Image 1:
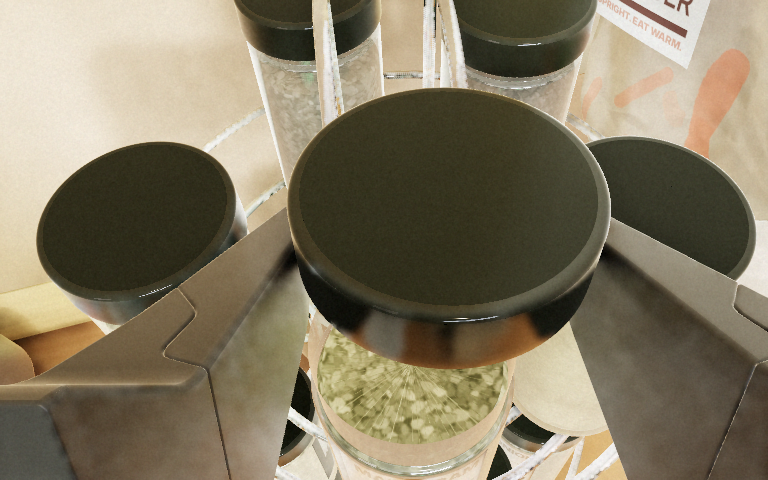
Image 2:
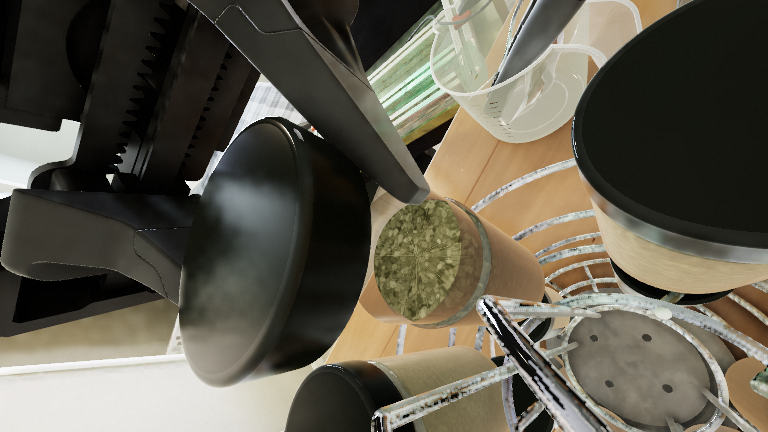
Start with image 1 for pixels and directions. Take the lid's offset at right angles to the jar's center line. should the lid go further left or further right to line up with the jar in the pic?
further left
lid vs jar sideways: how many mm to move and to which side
5.2 mm, left
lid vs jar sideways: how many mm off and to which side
5.2 mm, right
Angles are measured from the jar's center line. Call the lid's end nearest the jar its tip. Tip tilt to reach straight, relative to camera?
5° away from the camera.
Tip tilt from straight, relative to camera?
5° toward the camera.
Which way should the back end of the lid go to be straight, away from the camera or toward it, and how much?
Toward the camera, 5 degrees.
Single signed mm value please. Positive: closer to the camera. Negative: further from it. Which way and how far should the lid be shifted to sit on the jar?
2.3
